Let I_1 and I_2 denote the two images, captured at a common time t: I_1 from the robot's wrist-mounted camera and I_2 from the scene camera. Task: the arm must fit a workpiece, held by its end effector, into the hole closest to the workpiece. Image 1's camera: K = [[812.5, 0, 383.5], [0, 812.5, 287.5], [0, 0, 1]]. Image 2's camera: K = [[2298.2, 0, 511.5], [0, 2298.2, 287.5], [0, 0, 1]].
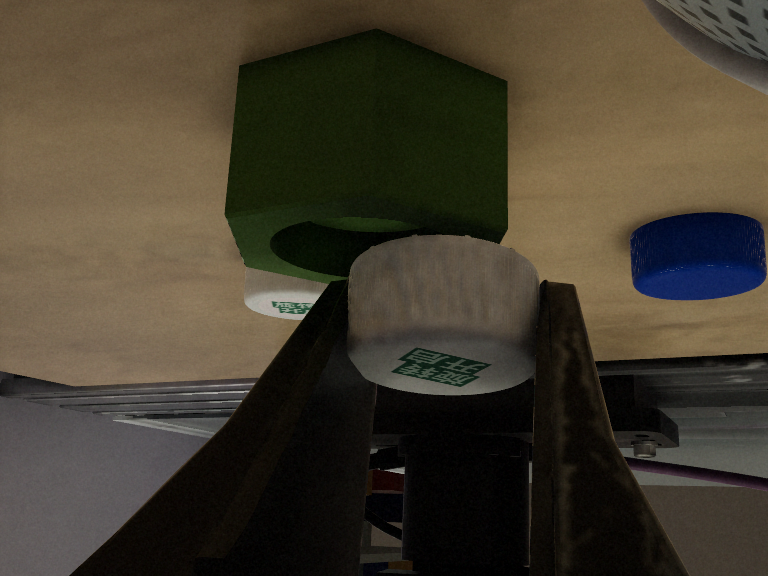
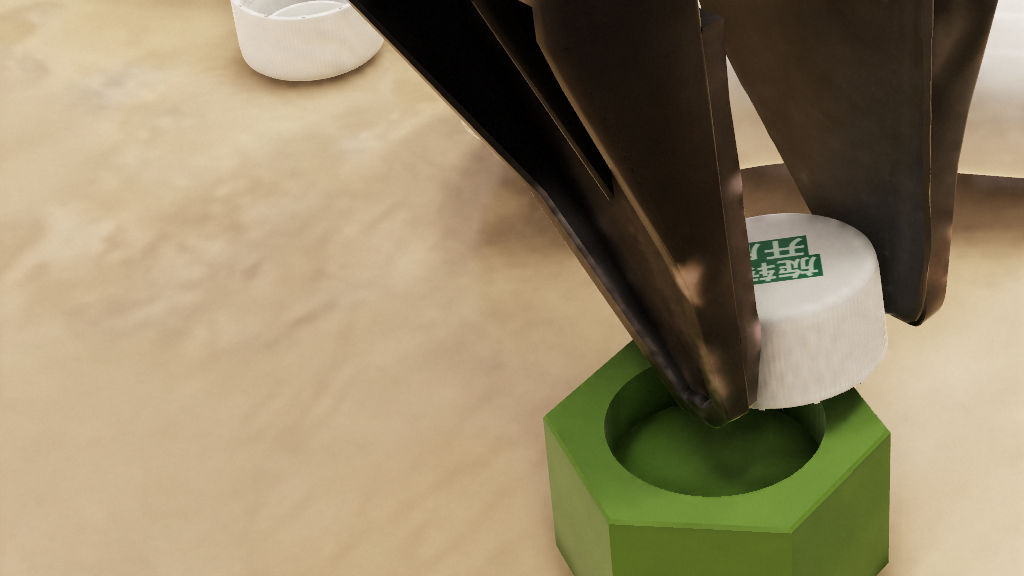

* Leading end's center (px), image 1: (443, 278)
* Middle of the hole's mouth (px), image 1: (365, 251)
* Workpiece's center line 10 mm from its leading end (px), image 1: (441, 336)
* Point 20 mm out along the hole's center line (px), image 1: (359, 370)
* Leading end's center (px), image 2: (782, 352)
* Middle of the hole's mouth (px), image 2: (714, 421)
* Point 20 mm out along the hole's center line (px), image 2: (709, 311)
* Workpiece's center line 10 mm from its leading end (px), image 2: (774, 293)
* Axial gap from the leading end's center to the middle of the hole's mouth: 5.2 mm
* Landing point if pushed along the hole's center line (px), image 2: (783, 380)
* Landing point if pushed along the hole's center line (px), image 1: (444, 247)
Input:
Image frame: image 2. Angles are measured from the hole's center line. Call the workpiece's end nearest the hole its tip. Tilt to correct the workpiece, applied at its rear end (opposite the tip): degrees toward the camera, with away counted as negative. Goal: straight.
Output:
7.1°
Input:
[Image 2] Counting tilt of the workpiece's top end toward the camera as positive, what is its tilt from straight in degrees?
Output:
-7.1°
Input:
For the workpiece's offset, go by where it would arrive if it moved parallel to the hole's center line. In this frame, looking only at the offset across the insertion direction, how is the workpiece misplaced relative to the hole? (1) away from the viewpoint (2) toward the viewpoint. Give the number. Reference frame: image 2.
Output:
1
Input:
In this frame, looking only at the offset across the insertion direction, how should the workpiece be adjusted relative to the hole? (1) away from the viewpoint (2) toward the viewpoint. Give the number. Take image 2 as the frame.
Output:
2
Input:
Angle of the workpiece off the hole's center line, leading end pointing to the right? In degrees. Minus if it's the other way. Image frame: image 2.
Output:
5.4
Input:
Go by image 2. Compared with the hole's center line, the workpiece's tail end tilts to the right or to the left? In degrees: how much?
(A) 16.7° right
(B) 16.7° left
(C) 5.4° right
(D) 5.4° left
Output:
D
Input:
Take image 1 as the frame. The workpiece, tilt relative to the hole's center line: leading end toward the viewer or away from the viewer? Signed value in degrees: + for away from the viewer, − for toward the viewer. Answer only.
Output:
8.7
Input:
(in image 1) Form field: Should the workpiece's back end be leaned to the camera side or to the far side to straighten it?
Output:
The back end should be leaned 8.7° to the far side.
